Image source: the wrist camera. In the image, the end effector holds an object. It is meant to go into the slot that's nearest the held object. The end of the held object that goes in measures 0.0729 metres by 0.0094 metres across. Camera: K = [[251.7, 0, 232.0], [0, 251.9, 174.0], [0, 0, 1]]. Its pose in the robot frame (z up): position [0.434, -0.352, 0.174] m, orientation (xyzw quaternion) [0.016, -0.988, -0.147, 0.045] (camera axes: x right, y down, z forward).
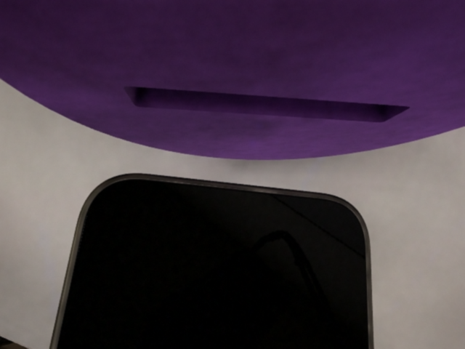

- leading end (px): (235, 185)
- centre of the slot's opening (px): (269, 106)
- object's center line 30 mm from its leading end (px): (225, 304)
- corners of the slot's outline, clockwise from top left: (122, 85), (412, 106), (382, 122), (135, 106)
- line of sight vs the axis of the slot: 65 degrees
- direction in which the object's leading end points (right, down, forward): [0.09, -0.97, 0.22]
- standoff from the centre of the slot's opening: 21.9 mm
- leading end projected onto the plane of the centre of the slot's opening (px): (236, 110)

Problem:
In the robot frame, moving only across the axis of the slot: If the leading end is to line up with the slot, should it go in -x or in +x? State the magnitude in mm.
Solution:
-x, 8.7 mm

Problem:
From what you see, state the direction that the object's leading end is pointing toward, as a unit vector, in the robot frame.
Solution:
[-0.09, -0.87, -0.49]

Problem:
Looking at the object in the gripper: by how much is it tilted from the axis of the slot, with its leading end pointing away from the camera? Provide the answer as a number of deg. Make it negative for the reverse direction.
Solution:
+3

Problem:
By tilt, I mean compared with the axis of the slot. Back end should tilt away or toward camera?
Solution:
away

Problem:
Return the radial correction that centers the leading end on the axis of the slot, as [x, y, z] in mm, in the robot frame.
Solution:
[-8.7, -1.5, 3.5]

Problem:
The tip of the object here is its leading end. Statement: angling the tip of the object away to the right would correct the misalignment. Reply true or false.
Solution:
false

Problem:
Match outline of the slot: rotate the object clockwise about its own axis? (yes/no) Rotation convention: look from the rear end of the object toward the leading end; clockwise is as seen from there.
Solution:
no

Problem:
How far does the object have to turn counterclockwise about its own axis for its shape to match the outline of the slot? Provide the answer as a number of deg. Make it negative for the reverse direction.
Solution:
+2

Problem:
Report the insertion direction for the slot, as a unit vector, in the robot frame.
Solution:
[-0.02, -0.89, -0.45]

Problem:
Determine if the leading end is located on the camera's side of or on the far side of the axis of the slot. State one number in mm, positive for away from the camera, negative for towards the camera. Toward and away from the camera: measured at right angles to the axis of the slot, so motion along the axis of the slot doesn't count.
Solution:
+2.3

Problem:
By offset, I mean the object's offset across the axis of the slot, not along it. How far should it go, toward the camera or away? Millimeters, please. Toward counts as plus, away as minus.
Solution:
+2.3 mm
